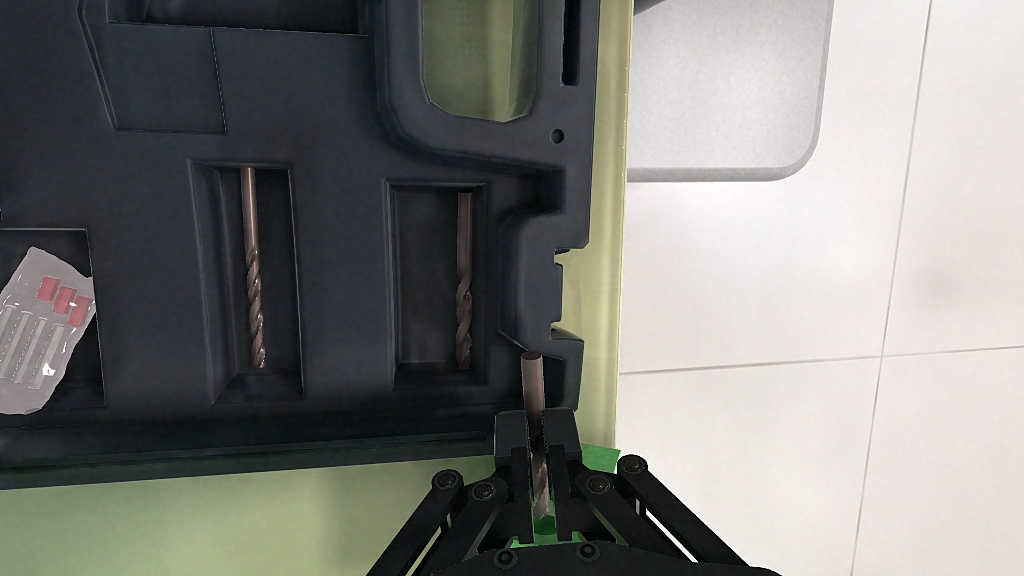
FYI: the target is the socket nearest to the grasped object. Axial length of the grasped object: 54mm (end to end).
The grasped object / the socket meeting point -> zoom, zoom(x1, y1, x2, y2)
zoom(450, 396, 630, 576)
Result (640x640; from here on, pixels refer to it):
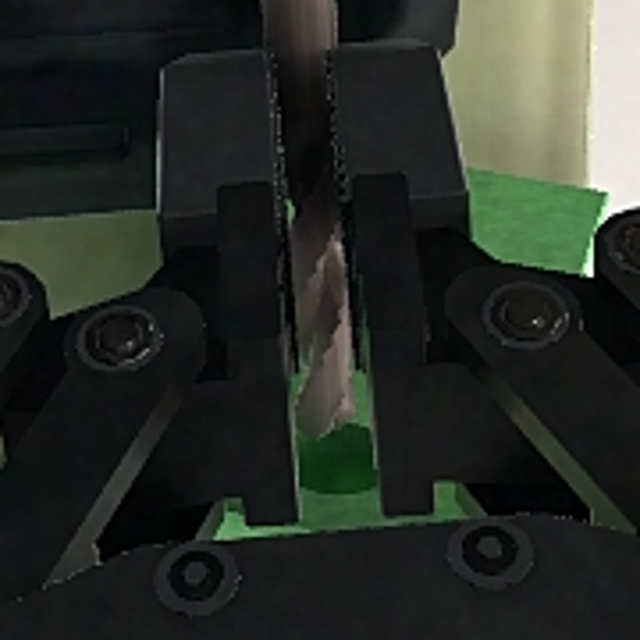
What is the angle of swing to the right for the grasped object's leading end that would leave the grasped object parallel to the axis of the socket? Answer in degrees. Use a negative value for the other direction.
-5.3
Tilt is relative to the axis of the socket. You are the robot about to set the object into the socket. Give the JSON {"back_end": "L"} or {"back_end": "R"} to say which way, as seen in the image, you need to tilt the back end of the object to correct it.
{"back_end": "R"}
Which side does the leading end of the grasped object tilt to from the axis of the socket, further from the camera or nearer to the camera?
further
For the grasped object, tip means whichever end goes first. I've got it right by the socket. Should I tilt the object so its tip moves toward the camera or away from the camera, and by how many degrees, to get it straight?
Tip toward the camera, 8.6°
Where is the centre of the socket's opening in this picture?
(334, 456)
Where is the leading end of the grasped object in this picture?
(326, 431)
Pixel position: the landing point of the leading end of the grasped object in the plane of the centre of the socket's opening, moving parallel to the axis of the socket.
(325, 458)
